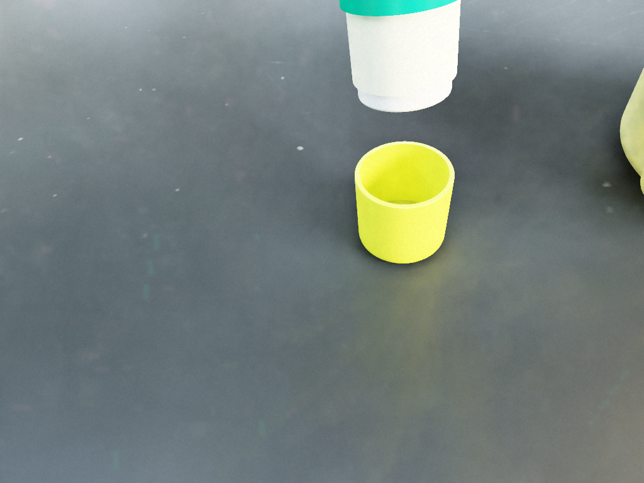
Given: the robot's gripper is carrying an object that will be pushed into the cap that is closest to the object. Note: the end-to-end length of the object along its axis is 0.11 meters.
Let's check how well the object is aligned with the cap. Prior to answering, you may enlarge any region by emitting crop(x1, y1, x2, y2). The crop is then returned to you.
crop(220, 0, 550, 330)
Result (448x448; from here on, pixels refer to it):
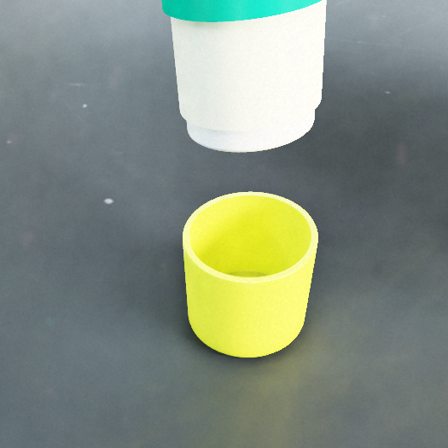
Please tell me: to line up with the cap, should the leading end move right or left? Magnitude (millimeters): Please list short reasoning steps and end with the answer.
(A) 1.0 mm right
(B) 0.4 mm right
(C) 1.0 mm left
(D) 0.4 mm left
Leading end at (249,125), cap at (249,233)
Gap along the axis ≈ 26.3 mm
Pushed straight in, it lands at (245,225)
Its miss has a component of 4.3 px left
Scale that way ≈ 4.39 px/mm
Offset = 4.3 / 4.39 = 1.0 mm
=> A
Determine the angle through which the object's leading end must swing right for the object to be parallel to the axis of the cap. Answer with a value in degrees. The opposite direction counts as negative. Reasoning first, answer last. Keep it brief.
Leading end at (249,125)
10 mm back along its center line: (248,75)
If it were straight, that would be at (251,78)
The difference has a component of 3.5 px left
At about 5.39 px/mm, that's 3.5 / 5.39 = 0.6 mm
Its back end leans asin(0.6 / 10) = 3° that way, so its leading end points right
=> -3
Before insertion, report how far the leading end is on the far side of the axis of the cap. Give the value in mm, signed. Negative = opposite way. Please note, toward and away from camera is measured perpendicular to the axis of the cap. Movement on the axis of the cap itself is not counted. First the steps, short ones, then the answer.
Leading end at (249,125), cap at (249,233)
Gap along the axis ≈ 26.3 mm
Pushed straight in, it lands at (245,225)
Its miss has a component of 8.0 px away from the camera
Scale that way ≈ 2.93 px/mm
Offset = 8.0 / 2.93 = 2.7 mm
=> 2.7
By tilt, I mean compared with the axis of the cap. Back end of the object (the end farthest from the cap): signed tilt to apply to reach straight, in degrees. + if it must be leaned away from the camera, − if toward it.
-10°
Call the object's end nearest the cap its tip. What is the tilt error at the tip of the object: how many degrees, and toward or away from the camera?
10° toward the camera
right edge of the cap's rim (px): (311,235)
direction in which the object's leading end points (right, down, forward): [0.14, 0.75, 0.64]
